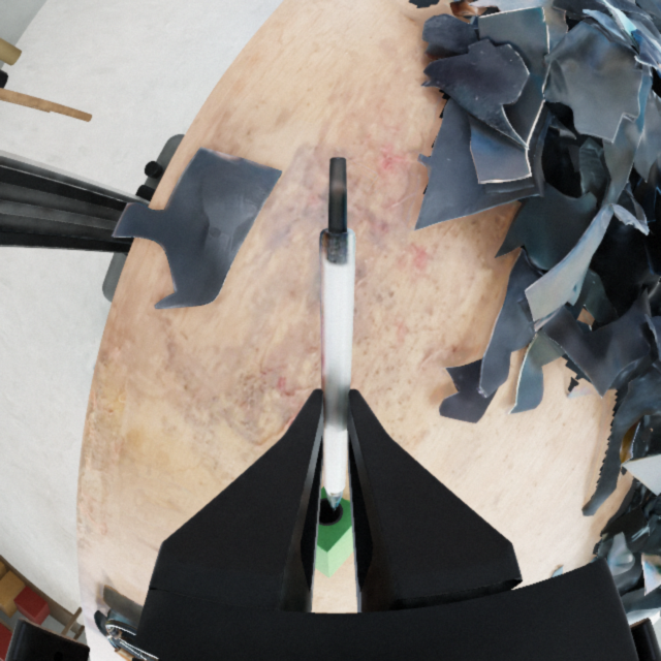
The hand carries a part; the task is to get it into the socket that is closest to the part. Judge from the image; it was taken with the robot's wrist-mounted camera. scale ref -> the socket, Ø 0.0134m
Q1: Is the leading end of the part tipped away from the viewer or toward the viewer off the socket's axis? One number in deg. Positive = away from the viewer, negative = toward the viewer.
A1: -3
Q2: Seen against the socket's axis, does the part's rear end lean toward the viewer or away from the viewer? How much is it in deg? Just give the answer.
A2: 3 deg away
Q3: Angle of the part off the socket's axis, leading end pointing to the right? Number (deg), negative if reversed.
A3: -1
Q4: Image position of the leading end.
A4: [333, 510]
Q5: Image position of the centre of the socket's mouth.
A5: [326, 511]
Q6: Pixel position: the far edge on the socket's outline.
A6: [326, 500]
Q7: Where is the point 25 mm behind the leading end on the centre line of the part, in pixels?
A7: [334, 484]
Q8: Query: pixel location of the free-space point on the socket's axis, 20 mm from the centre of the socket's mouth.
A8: [325, 492]
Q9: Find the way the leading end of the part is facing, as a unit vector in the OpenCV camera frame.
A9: [0.00, 0.86, 0.50]
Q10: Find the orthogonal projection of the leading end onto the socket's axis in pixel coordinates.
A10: [326, 510]
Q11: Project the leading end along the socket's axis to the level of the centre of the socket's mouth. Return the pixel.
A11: [333, 511]
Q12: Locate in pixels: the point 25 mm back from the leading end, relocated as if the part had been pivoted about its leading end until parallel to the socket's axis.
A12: [333, 486]
